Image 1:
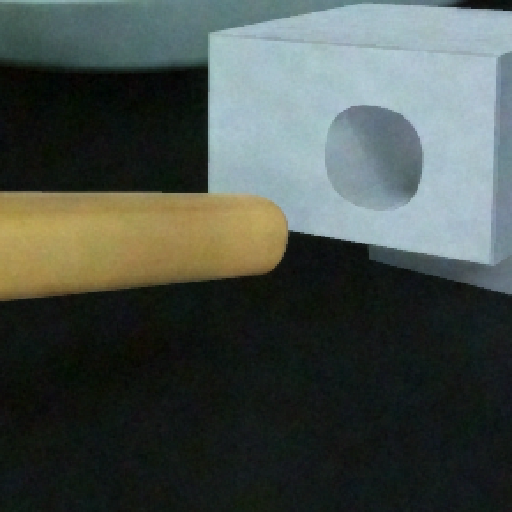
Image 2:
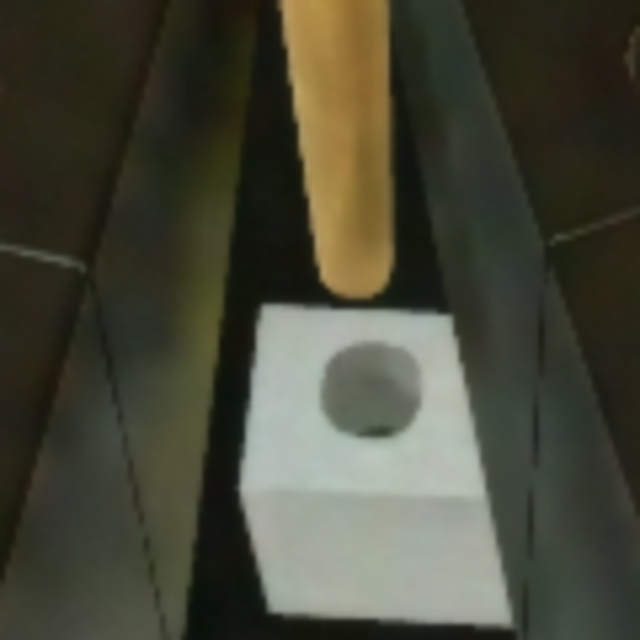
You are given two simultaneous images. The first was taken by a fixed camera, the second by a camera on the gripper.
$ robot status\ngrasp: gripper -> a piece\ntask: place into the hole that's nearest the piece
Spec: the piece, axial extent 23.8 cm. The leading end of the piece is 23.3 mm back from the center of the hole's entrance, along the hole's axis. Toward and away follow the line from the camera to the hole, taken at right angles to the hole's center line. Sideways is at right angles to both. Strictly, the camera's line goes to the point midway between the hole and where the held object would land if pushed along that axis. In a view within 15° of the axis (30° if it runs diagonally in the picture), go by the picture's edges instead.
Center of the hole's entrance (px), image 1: (372, 158)
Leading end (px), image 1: (259, 233)
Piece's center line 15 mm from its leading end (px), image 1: (156, 238)
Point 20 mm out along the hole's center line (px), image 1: (273, 197)
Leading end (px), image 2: (356, 266)
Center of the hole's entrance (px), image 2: (372, 389)
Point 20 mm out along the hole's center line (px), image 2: (361, 305)
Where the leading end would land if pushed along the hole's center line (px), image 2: (368, 367)
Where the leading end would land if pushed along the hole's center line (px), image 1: (377, 183)

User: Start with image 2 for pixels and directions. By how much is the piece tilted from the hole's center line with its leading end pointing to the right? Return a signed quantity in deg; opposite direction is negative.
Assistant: -0.8

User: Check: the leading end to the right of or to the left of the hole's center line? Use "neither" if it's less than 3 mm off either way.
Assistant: neither

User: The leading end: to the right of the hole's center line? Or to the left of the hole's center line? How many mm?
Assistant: 0.0 mm

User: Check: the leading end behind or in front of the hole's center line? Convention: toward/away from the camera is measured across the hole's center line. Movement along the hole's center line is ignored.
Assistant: Behind

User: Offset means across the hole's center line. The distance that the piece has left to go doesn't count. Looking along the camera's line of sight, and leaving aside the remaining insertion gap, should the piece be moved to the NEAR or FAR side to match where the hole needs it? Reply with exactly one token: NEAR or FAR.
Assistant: NEAR

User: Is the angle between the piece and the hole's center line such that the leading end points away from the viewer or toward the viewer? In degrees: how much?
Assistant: 11.0° away
